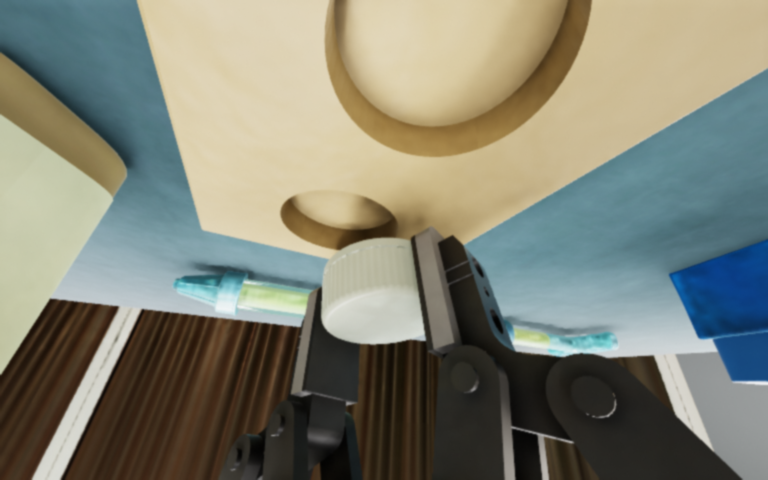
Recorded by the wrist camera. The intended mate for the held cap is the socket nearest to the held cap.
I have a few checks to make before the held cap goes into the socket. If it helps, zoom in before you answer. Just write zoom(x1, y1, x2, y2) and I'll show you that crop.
zoom(180, 40, 510, 370)
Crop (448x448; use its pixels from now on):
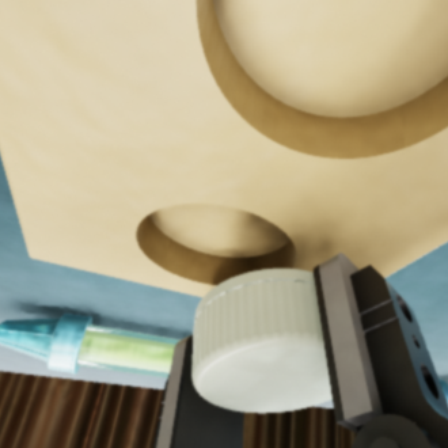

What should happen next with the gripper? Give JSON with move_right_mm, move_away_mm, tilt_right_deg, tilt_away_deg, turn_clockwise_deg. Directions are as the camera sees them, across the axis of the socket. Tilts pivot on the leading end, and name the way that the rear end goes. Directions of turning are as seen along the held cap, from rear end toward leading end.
{"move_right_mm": -16.9, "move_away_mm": -3.3, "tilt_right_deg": -7, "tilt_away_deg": 14, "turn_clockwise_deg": 0}

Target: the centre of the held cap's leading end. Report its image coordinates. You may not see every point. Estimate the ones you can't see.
(273, 317)

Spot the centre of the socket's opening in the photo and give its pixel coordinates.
(218, 252)

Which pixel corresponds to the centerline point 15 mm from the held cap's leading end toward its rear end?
(278, 369)

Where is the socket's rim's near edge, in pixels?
(216, 204)

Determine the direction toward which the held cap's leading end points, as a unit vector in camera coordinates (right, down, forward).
[-0.09, -0.76, 0.65]

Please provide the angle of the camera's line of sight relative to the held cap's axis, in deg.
57°

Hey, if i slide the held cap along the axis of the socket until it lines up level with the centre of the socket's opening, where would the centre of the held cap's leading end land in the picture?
(276, 265)

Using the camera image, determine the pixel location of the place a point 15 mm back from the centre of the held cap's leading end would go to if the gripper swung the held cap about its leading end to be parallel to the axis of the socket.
(268, 374)

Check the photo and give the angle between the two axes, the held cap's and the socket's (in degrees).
15°
